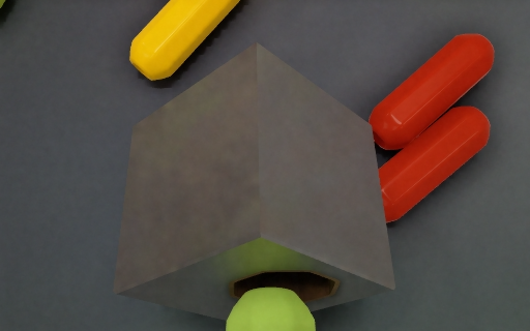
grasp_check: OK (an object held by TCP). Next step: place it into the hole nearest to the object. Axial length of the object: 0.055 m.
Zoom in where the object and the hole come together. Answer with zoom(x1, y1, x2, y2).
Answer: zoom(140, 121, 350, 331)
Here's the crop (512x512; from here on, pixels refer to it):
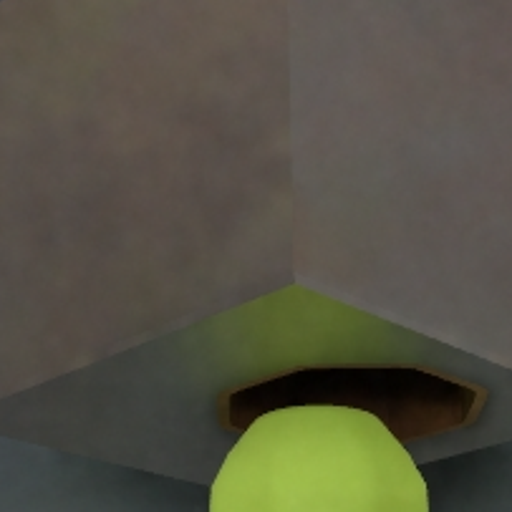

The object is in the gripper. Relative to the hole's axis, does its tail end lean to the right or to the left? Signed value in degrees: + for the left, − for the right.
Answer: 1

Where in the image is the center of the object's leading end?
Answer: [316, 423]

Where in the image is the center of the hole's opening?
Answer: [350, 409]

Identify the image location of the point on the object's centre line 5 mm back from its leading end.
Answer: [317, 481]

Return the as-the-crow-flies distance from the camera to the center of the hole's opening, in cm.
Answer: 11.9 cm

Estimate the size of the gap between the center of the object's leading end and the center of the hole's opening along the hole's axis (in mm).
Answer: 1

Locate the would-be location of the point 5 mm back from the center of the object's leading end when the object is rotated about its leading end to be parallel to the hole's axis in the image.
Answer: [318, 481]

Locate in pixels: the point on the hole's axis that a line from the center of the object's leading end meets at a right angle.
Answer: [350, 424]

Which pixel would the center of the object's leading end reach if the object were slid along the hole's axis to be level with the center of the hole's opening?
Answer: [316, 408]
